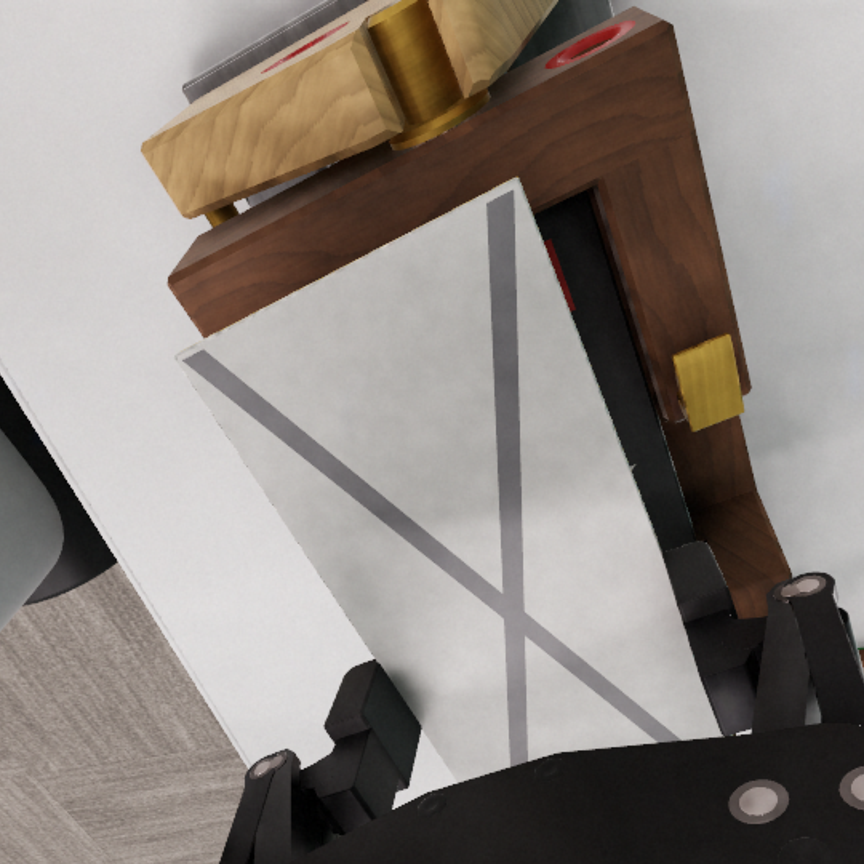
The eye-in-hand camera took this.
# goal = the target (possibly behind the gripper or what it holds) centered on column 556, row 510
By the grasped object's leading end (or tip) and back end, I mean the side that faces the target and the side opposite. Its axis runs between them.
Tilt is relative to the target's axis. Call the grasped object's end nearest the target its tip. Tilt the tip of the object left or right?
Left

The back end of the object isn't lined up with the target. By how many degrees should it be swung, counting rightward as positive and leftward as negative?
+3°

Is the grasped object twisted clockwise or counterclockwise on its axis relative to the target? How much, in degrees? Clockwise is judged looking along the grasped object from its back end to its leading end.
counterclockwise, 1°

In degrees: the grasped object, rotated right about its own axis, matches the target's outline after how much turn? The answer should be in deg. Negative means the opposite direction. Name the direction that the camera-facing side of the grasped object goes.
1

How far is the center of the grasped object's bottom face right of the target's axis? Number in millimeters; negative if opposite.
-11.6

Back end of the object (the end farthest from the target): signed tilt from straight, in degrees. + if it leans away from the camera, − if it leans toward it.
-8°

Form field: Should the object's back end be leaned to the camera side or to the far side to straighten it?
The back end should be leaned 8° to the far side.

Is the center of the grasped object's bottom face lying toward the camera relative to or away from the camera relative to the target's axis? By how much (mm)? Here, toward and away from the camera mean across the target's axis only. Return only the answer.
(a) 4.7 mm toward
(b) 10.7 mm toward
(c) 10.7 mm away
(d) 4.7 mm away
b

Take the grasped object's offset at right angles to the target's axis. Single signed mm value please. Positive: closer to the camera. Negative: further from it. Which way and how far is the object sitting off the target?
10.7
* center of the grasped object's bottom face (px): (514, 607)
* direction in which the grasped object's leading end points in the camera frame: [0.03, -0.56, 0.83]
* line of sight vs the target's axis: 35°

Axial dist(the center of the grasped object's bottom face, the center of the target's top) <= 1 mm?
no
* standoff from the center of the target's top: 43.4 mm
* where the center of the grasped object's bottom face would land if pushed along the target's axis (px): (499, 479)
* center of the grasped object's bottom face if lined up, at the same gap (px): (582, 639)
